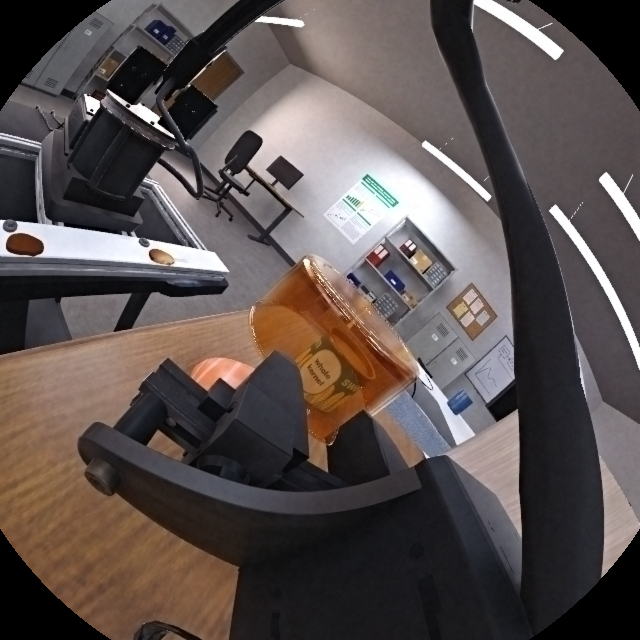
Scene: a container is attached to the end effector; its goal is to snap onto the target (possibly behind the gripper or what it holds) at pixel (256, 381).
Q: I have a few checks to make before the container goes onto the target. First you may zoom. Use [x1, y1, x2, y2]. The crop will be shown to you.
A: [180, 260, 390, 470]
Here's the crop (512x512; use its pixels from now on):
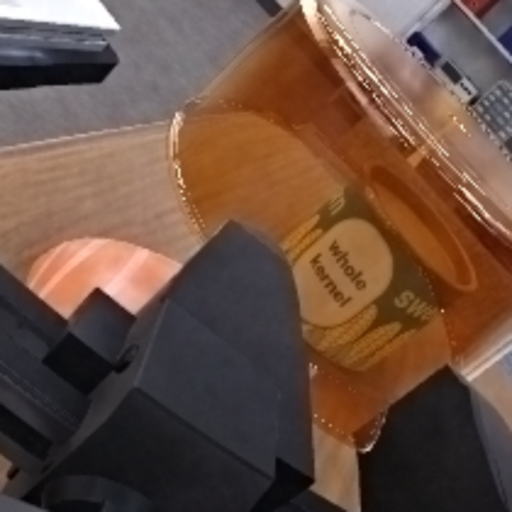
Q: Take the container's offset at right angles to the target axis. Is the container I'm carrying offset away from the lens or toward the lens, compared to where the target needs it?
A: It's offset away from the lens.
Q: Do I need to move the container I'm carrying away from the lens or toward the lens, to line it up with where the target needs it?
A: I need to move it toward the lens.
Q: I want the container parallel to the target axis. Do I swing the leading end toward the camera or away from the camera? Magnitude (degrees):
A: Toward, 1.6 degrees
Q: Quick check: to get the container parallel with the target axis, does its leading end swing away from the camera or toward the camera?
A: Toward
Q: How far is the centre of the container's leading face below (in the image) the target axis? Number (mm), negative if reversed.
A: 12.1
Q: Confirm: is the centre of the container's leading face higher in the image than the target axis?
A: No
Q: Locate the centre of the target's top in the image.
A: [185, 296]
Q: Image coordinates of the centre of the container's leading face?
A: [326, 243]
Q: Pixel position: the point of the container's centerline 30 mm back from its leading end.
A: [429, 151]
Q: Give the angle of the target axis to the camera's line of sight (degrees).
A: 56.0 degrees
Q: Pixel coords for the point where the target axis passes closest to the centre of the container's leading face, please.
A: [286, 203]
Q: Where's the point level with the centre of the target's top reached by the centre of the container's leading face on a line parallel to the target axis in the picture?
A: [223, 332]
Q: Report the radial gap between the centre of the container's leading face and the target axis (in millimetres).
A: 12.2 mm
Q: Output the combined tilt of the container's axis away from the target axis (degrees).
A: 1.7 degrees
